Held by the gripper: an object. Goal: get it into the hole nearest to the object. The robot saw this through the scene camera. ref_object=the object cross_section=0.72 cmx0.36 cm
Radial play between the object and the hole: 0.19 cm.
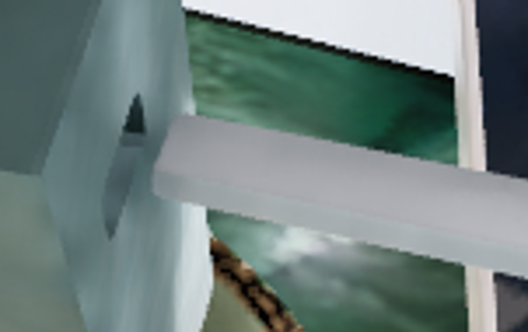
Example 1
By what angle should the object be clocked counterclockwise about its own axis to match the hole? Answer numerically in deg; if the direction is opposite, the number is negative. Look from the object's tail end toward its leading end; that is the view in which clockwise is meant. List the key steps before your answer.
Across its leading end, its midline runs from [148, 184] to [174, 121]
Matched to the hole, that would run from [148, 189] to [174, 115]
So it's rolled about 12° clockwise
So: 12

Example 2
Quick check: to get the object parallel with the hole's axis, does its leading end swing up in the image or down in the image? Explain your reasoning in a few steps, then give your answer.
Leading end at [161, 152]
20 mm back along its center line: [424, 207]
If it were straight, that would be at [427, 192]
The difference has a component of 15.1 px down in the image
At about 13.46 px/mm, that's 15.1 / 13.46 = 1.1 mm
Its tail end leans asin(1.1 / 20) = 3° that way, so its leading end points up in the image
So: down

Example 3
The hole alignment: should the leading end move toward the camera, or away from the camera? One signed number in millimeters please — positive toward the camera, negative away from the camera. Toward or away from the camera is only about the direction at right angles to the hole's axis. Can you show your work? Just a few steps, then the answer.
Leading end at [161, 152], hole at [124, 166]
Gap along the axis ≈ 1.8 mm
Pushed straight in, it lands at [139, 149]
Its miss has a component of 12.1 px away from the camera
Scale that way ≈ 2.84 px/mm
Offset = 12.1 / 2.84 = 4.3 mm
So: 4.3

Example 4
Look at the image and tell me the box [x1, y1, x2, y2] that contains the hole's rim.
[99, 83, 147, 248]

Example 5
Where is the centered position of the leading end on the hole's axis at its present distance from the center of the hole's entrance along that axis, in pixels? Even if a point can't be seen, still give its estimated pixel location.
[146, 170]
